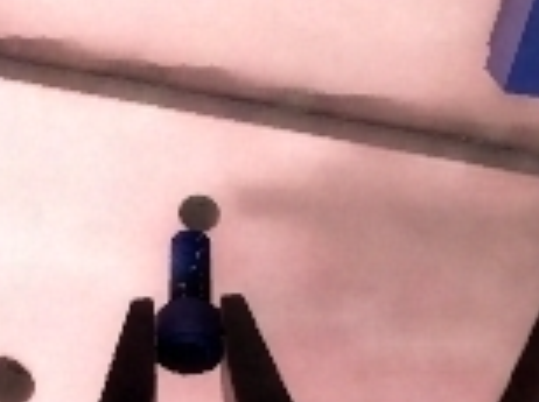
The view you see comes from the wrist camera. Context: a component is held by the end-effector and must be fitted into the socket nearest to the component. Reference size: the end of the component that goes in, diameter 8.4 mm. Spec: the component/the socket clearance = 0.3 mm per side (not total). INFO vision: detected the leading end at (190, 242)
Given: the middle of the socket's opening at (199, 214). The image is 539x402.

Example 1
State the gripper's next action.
Swing the component's back end 12 deg left and 14 deg towards the camera, pivoting on its leading end. Shift the component 0.6 mm towards the camera. Then guide it straight in.
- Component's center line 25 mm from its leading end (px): (189, 338)
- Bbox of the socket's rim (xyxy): [178, 195, 219, 232]
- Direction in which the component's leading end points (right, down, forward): [0.03, -0.70, 0.71]
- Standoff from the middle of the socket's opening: 12.2 mm
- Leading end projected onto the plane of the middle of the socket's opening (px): (198, 216)
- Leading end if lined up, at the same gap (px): (191, 239)
